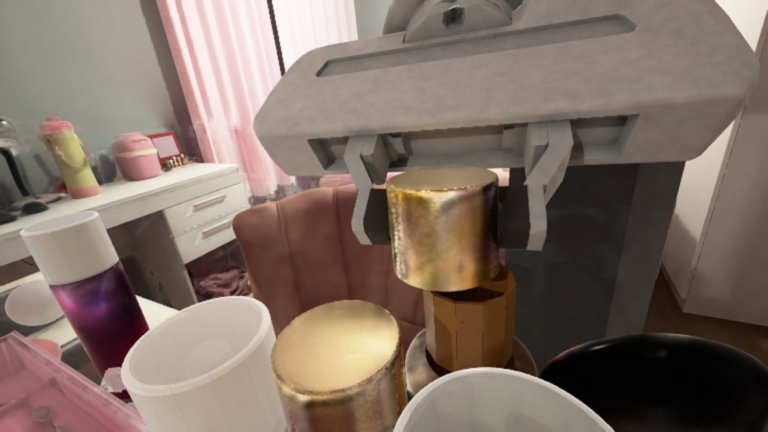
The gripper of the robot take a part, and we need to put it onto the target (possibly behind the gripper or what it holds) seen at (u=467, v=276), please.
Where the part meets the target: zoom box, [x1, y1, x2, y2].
[310, 160, 560, 410]
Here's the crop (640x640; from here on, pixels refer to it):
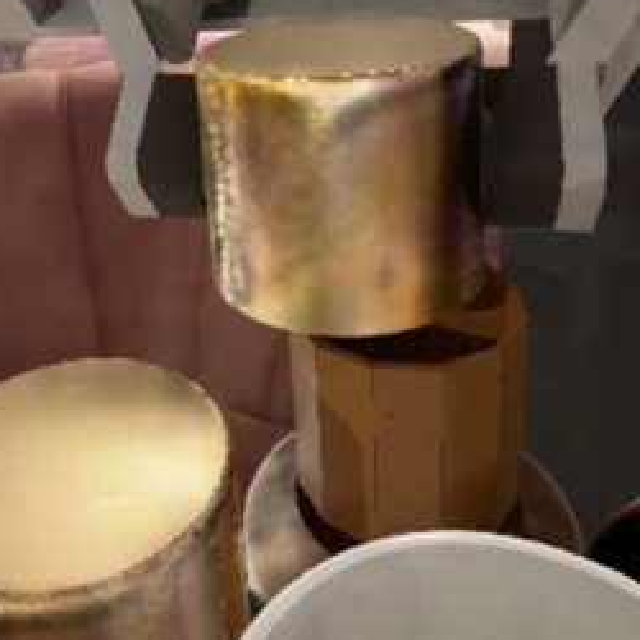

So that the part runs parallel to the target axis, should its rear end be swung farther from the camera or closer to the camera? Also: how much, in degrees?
3 deg closer

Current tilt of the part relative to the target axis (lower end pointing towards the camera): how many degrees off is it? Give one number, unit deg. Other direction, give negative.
+3

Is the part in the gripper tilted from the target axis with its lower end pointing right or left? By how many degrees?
1 deg right

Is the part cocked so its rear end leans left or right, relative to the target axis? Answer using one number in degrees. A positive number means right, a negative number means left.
-1

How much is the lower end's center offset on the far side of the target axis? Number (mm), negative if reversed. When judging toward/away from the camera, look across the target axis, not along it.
+2.8

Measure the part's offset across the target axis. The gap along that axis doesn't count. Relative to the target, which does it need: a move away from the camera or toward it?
toward
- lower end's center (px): (345, 265)
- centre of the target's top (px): (403, 298)
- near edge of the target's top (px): (408, 371)
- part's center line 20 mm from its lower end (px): (339, 141)
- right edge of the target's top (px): (527, 302)
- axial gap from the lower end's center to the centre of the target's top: 3.7 mm
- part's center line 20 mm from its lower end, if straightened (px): (341, 144)
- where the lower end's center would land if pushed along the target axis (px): (345, 286)
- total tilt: 3 deg
